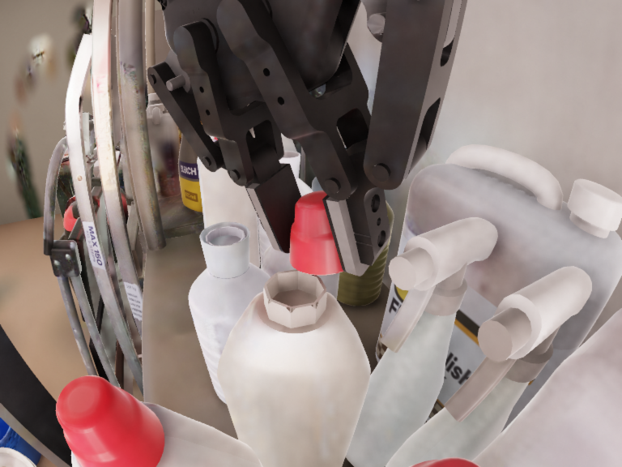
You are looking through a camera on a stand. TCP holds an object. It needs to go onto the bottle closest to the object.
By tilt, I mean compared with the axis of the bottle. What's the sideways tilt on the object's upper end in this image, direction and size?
Left, 10°
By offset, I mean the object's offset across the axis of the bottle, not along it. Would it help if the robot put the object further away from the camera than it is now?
No
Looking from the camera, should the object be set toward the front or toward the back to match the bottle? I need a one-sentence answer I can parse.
It should be set toward the front.
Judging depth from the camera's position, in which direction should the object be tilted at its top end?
Toward the camera's position
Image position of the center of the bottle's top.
[295, 287]
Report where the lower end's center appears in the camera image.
[327, 255]
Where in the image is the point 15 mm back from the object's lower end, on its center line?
[323, 225]
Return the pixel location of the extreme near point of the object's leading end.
[327, 276]
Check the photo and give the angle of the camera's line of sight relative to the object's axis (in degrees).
60
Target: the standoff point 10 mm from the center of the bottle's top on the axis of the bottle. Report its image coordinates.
[295, 268]
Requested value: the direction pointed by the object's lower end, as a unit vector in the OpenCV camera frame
[0.14, 0.89, 0.43]
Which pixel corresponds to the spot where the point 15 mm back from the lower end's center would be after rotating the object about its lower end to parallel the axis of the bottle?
[329, 226]
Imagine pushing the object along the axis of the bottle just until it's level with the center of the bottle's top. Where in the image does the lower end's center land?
[326, 272]
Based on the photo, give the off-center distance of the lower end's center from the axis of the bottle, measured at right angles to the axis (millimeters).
18.3
